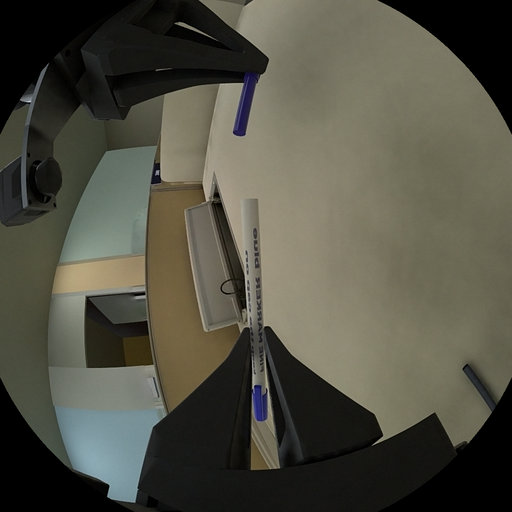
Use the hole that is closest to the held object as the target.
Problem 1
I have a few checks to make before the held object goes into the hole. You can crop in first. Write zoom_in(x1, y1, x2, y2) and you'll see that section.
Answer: zoom_in(180, 70, 330, 220)
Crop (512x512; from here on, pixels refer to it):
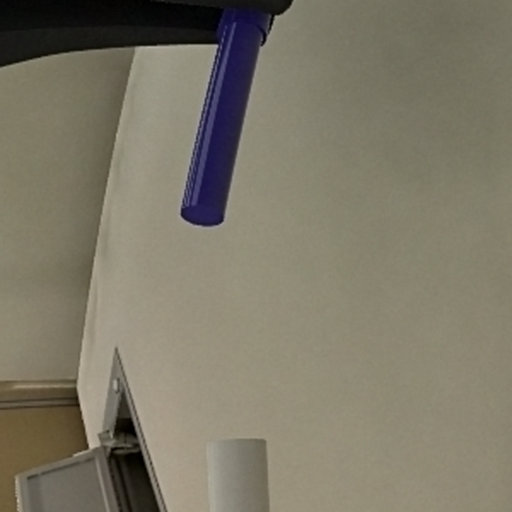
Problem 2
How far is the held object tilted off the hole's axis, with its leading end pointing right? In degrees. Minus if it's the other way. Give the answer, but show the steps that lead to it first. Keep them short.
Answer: Leading end at (202, 216)
30 mm back along its center line: (235, 62)
If it were straight, that would be at (197, 54)
The difference has a component of 37.6 px right
At about 6.76 px/mm, that's 37.6 / 6.76 = 5.6 mm
Its back end leans asin(5.6 / 30) = 11° that way, so its leading end points left
Answer: -11
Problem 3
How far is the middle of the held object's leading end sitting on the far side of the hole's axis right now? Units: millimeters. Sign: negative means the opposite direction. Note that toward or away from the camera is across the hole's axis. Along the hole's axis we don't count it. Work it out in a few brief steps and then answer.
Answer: Leading end at (202, 216), hole at (236, 442)
Gap along the axis ≈ 31.4 mm
Pushed straight in, it lands at (211, 438)
Its miss has a component of 5.5 px closer to the camera
Scale that way ≈ 0.91 px/mm
Offset = 5.5 / 0.91 = 6.0 mm
Answer: -6.0
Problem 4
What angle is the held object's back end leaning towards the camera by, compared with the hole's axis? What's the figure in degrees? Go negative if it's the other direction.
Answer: -4
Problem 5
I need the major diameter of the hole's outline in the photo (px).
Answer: 50 px
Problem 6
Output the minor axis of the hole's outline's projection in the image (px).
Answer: 6 px
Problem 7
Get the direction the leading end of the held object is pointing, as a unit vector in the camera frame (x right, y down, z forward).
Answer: [-0.13, 0.99, 0.10]
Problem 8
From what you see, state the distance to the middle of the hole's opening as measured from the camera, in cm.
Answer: 9.2 cm
